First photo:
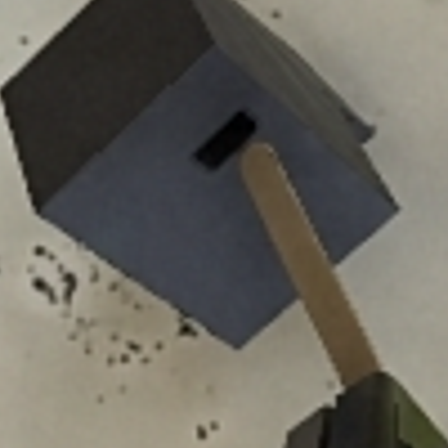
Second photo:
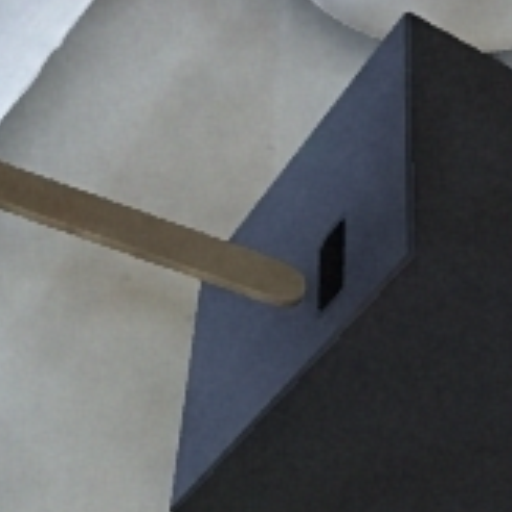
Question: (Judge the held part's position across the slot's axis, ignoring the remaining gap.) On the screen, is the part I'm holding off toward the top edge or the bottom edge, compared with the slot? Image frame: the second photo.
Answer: bottom
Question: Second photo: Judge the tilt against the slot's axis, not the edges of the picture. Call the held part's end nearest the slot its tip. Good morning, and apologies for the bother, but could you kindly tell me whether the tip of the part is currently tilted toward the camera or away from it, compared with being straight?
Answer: Toward
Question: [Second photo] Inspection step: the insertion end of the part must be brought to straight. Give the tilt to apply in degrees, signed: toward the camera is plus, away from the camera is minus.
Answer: -9°
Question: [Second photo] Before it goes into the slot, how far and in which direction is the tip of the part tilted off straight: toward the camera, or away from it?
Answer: 9° toward the camera
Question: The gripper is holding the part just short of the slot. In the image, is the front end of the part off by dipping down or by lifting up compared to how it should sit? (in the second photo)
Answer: up
